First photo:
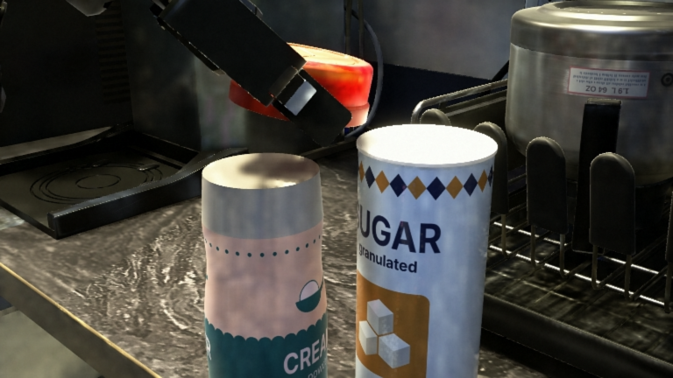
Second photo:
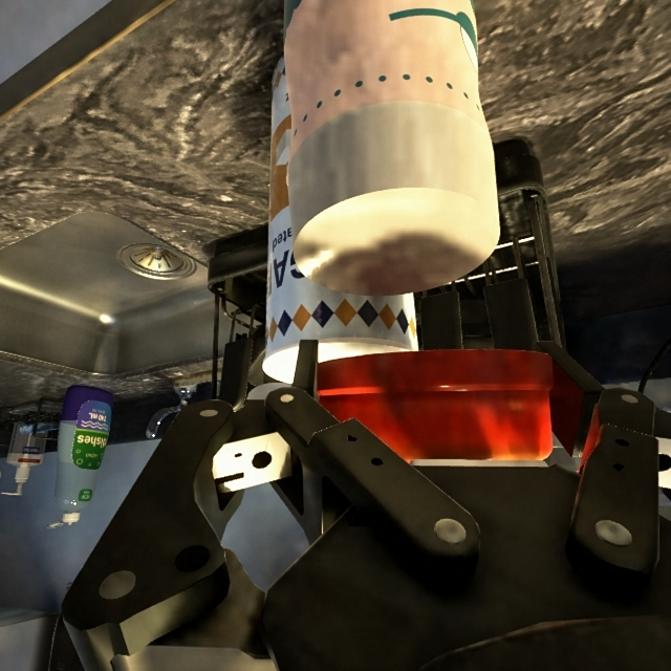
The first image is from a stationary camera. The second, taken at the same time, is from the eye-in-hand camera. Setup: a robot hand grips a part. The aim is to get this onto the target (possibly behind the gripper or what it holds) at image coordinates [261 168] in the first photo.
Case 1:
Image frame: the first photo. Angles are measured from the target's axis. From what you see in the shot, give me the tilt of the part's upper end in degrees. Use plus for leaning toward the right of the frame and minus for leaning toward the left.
10.4°
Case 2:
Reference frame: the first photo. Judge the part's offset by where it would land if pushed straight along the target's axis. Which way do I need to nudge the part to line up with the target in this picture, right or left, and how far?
Left, 20.4 mm
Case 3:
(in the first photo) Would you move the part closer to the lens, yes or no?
Yes
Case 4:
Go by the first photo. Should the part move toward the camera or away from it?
toward
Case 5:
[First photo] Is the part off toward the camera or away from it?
away
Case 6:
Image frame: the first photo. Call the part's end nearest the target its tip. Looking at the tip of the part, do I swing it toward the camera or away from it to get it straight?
Away
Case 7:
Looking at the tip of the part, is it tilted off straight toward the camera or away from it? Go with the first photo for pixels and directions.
Toward
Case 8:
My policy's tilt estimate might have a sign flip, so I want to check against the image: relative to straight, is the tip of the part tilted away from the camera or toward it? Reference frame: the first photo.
The tip is tilted toward the camera.
